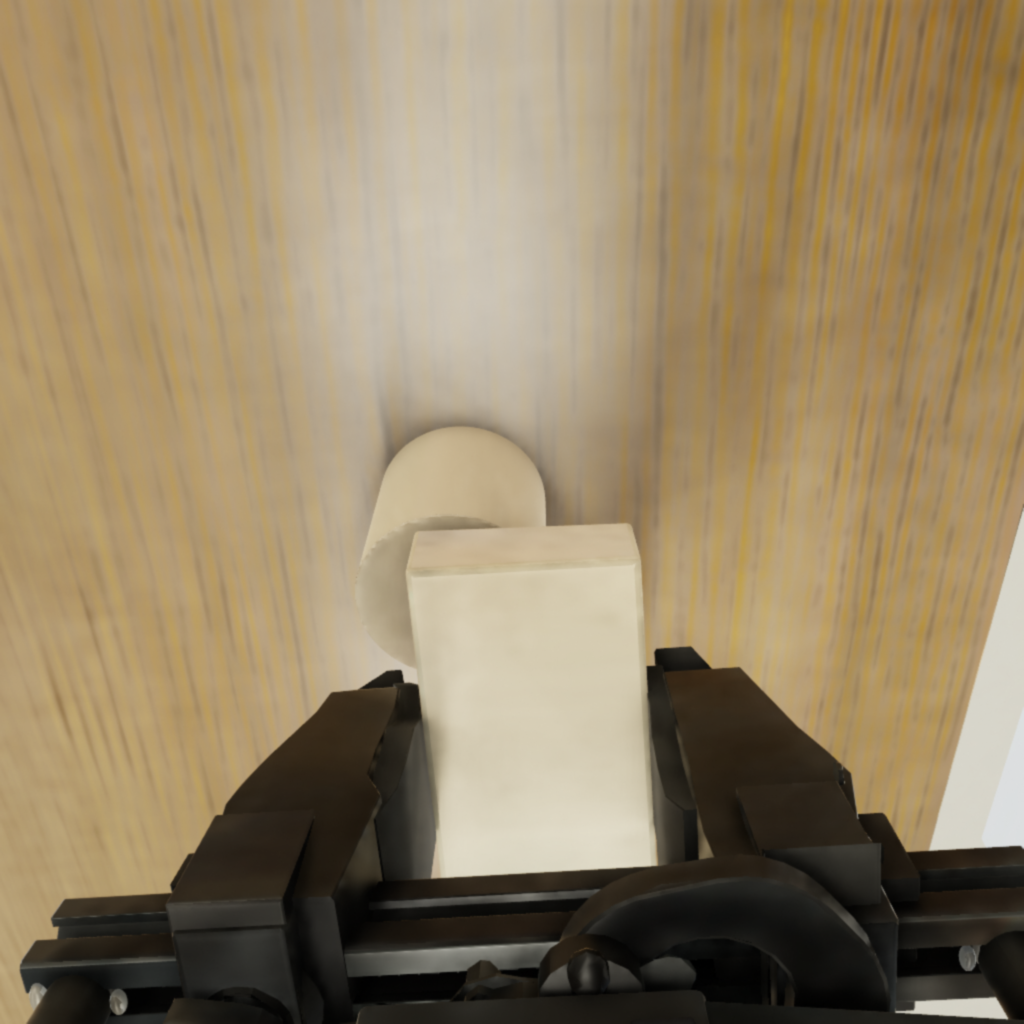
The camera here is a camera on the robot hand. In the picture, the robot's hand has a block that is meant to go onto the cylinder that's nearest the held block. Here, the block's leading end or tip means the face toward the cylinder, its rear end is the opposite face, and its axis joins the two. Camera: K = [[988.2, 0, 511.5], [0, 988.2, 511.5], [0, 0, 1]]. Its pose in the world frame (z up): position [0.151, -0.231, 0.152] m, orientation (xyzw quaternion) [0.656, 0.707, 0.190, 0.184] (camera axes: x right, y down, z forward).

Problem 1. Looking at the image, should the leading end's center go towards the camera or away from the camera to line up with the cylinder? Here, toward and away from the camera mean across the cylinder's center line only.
Towards

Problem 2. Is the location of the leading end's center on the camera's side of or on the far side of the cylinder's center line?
Far side

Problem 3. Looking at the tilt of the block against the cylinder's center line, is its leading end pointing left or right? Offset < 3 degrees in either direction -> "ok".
ok

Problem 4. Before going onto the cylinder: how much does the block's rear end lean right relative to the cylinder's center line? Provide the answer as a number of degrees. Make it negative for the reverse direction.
-1

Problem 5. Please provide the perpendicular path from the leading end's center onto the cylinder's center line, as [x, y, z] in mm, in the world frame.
[-12.4, -14.4, 0.0]

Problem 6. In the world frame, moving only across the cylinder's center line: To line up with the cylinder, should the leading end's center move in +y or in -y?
-y

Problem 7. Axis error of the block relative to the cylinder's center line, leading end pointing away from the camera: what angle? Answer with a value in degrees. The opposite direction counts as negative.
+12

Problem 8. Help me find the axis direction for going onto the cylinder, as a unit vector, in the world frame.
[0.00, 0.00, -1.00]

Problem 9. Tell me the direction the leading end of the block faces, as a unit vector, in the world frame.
[0.21, 0.03, -0.98]

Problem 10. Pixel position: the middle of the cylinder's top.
[450, 600]

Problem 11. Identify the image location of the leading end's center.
[539, 717]

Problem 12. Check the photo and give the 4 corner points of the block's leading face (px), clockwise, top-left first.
[414, 532], [632, 516], [650, 883], [458, 893]

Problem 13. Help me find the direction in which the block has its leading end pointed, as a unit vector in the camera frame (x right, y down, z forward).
[0.03, -0.32, 0.95]

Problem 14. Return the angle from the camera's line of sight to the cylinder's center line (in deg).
36 degrees

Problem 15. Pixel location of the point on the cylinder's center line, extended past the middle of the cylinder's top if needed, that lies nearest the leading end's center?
[445, 645]

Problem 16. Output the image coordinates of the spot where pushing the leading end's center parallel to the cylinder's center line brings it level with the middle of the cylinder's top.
[538, 670]

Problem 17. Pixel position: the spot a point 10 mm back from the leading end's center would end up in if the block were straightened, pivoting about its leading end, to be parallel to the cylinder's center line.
[540, 767]
